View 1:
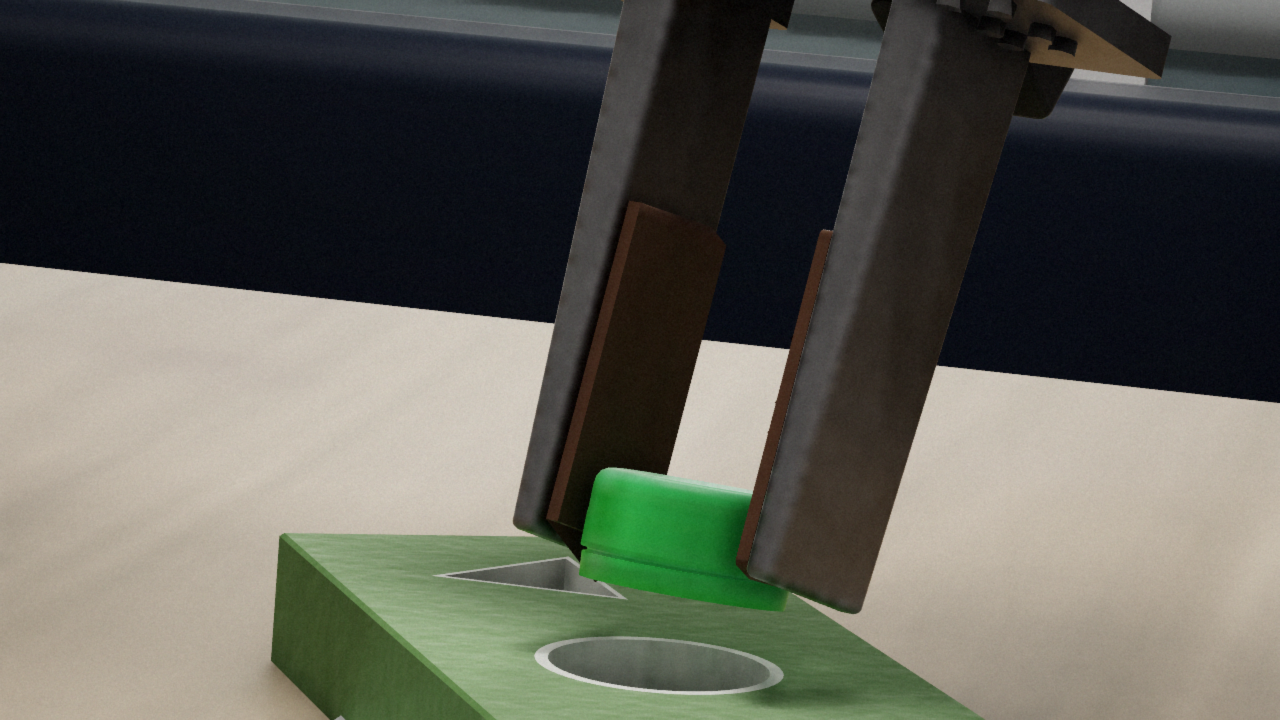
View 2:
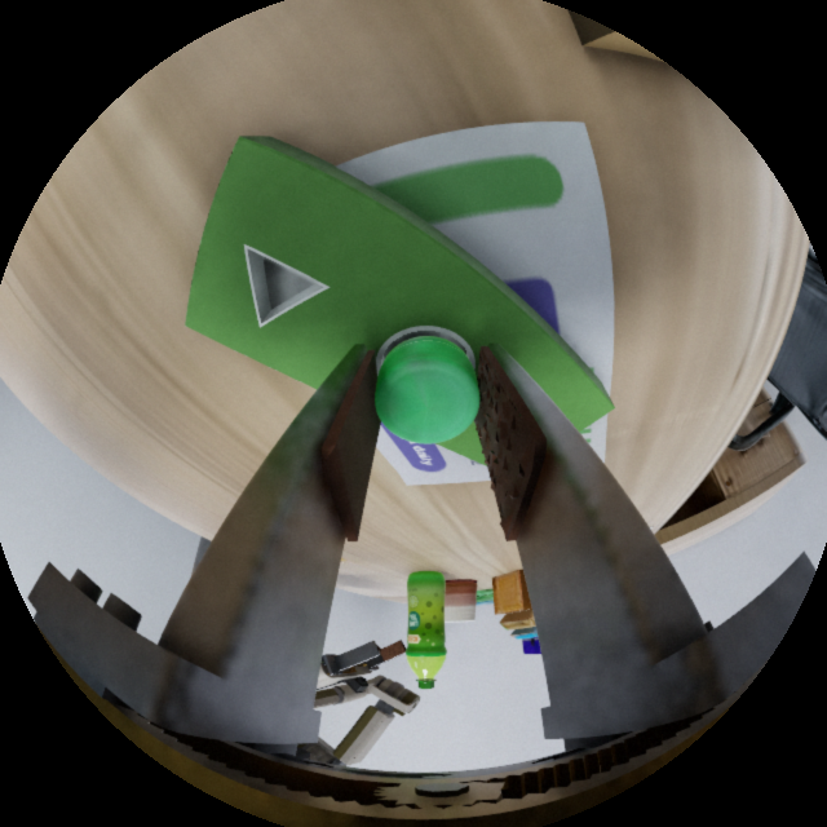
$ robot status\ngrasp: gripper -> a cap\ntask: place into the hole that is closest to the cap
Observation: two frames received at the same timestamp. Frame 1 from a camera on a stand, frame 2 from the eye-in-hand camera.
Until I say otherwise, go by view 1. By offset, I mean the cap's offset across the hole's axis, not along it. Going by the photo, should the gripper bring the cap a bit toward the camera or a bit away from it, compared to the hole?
A bit toward the camera, 3.2 mm.
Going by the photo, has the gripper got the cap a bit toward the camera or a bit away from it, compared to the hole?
A bit away from the camera, 3.2 mm.
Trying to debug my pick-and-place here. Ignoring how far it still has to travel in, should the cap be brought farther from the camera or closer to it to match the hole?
Closer
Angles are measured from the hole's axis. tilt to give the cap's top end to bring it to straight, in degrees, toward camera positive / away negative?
+9°
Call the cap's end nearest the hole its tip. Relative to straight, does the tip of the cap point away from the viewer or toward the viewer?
toward
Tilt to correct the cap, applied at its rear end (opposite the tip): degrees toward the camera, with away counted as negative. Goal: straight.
9°
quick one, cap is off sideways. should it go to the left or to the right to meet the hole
to the left
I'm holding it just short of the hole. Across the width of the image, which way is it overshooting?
To the right.
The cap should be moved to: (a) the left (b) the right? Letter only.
a
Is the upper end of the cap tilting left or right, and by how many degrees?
Right, 5 degrees
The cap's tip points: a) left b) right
a
